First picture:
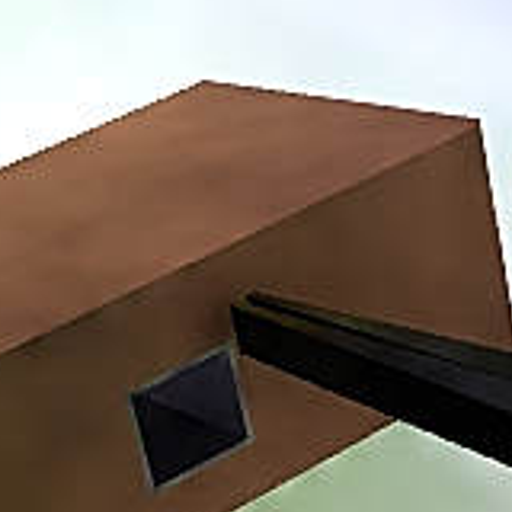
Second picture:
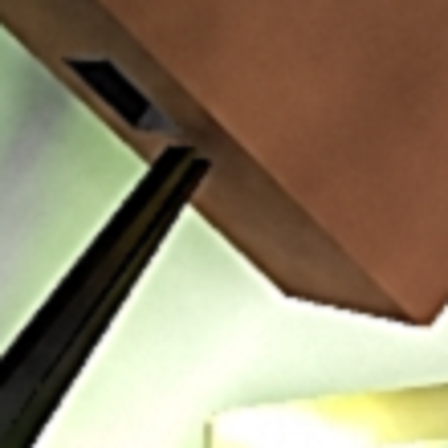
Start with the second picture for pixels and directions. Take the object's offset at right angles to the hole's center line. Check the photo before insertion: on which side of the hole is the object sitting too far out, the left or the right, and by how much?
The right, 9.0 mm

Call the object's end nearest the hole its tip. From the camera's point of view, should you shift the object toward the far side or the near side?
The far side

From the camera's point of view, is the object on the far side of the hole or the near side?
The near side

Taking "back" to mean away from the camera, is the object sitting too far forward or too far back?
too far forward
